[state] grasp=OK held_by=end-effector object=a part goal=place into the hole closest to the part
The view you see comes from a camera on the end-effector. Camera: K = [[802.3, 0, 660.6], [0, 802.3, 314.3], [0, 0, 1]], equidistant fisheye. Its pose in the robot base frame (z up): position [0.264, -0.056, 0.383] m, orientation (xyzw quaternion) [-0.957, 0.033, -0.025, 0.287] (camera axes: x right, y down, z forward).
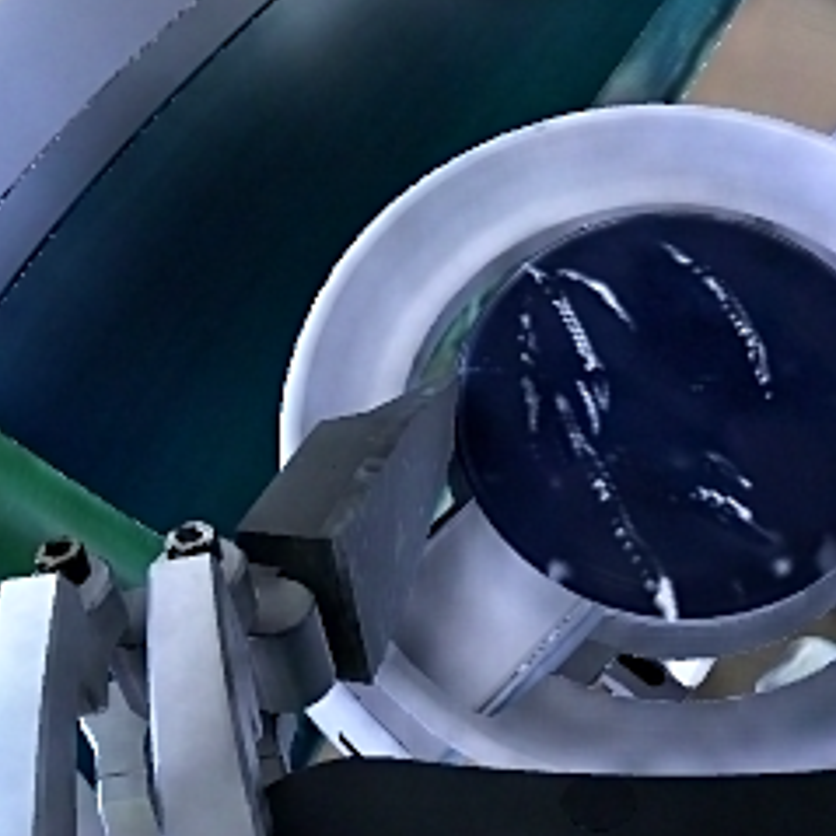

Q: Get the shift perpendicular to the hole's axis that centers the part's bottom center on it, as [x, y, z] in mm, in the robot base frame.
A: [-13.5, 5.1, 0.0]
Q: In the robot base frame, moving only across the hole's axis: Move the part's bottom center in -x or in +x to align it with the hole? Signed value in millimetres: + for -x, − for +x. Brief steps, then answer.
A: Move right ≈ -13.8 mm, along [1.00, -0.08, 0.00]
Move down in the image ≈ -4.1 mm, along [-0.08, -1.00, 0.00]
x: -13.8 × 1.0 + -4.1 × -0.08 = -13.5 mm
=> 13.5
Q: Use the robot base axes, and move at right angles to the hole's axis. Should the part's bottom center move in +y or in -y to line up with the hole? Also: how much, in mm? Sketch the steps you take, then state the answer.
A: Move right ≈ -13.8 mm, along [1.00, -0.08, 0.00]
Move down in the image ≈ -4.1 mm, along [-0.08, -1.00, 0.00]
y: -13.8 × -0.08 + -4.1 × -1.0 = 5.2 mm
=> +y, 5.2 mm
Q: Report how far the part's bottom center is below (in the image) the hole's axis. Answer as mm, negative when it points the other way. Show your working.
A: Bottom at x=647, y=639, hole at x=613, y=638
Gap along the axis ≈ 21.5 mm
Pushed straight in, it lands at x=646, y=648
Its miss has a component of 9.5 px down in the image
Scale that way ≈ 2.34 px/mm
Offset = 9.5 / 2.34 = 4.1 mm
=> 4.1
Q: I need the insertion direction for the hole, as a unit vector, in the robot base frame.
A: [0.00, 0.00, -1.00]
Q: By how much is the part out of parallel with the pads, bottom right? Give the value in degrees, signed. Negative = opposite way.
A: 0
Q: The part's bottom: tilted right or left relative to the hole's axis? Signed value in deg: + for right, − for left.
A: -1
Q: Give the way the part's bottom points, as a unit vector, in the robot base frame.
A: [-0.02, -0.02, -1.00]
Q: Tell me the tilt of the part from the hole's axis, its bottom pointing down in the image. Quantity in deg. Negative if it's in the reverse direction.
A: 1
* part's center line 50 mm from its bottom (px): x=651, y=608
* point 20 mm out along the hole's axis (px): x=611, y=629
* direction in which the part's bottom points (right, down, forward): [-0.04, 0.57, 0.82]
